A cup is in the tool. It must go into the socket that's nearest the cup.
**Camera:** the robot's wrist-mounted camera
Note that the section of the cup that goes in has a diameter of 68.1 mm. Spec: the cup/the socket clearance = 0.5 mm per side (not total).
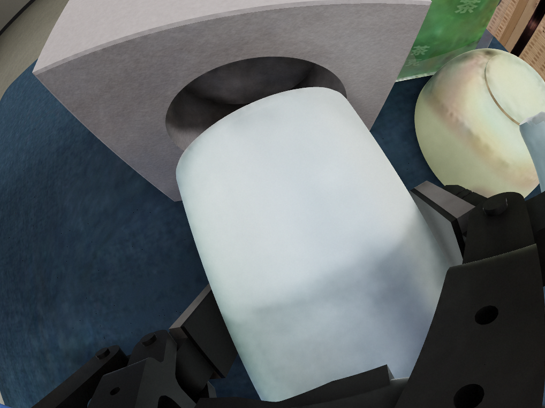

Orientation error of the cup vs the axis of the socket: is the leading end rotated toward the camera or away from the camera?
Toward
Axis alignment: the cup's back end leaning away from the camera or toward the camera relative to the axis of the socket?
Away
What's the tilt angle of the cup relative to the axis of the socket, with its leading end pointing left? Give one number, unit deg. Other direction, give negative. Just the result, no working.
14.2
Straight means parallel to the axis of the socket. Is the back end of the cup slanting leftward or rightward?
It slants rightward.
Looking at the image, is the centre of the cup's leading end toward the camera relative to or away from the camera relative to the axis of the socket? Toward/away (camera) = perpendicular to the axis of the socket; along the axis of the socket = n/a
Toward
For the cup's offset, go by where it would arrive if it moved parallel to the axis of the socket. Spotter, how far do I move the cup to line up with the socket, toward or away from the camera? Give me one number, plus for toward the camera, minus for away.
-5 mm
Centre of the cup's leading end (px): (261, 138)
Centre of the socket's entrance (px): (258, 123)
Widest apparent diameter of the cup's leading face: 179 px
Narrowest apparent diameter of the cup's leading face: 63 px
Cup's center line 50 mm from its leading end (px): (325, 272)
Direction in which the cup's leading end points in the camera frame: [-0.42, -0.87, 0.27]
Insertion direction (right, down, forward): [-0.18, -0.89, 0.43]
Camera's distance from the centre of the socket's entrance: 10.4 cm
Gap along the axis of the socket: 10 mm
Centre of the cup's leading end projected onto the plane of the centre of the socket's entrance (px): (257, 115)
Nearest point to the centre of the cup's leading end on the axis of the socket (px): (262, 145)
